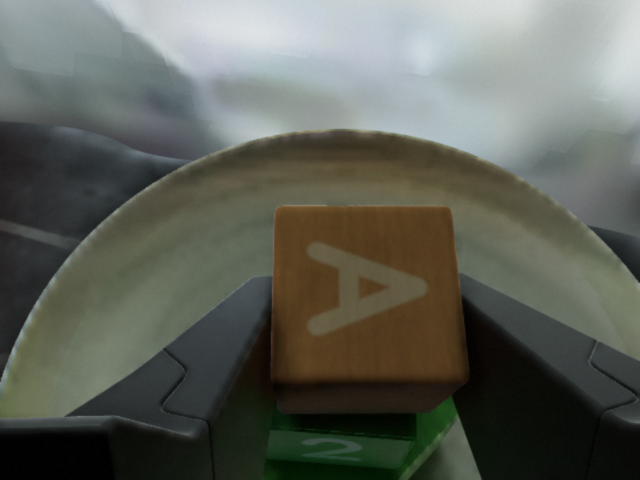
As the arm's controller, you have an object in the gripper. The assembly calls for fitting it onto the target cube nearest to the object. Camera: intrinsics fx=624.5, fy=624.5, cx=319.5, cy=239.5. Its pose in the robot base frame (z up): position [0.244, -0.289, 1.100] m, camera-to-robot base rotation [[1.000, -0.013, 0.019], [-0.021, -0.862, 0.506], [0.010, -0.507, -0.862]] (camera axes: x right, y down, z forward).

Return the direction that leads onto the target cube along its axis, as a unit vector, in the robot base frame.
[0.00, 0.00, -1.00]
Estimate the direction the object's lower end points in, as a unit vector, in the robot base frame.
[-0.01, 0.11, -0.99]
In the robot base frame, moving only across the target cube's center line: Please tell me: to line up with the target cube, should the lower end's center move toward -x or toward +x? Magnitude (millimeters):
-x, 3 mm
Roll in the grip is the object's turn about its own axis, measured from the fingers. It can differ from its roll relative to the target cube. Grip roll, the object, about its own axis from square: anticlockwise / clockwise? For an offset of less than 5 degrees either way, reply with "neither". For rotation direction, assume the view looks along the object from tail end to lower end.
neither
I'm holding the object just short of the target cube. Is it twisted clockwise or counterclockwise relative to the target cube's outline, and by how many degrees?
Counterclockwise, 5.0 degrees.
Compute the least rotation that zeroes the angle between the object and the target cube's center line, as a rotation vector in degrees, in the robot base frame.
[-6, -1, 0]
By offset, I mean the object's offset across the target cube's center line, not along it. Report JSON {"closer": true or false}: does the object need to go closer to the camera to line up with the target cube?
{"closer": true}
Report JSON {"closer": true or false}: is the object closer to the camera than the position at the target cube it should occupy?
{"closer": false}
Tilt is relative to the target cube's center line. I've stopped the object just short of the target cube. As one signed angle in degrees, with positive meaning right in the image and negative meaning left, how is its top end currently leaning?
1.8°
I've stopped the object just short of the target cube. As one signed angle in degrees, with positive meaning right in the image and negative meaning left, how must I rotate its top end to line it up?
-1.8°
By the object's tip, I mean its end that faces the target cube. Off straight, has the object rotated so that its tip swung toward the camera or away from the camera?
Away from the camera
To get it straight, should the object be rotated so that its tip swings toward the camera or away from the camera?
Toward the camera
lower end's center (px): (353, 338)
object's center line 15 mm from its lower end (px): (359, 315)
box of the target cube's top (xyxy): [249, 279, 417, 442]
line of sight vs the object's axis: 15.9 degrees
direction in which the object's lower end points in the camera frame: [-0.03, 0.41, 0.91]
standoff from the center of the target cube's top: 3 mm
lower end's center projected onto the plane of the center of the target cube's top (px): (352, 343)
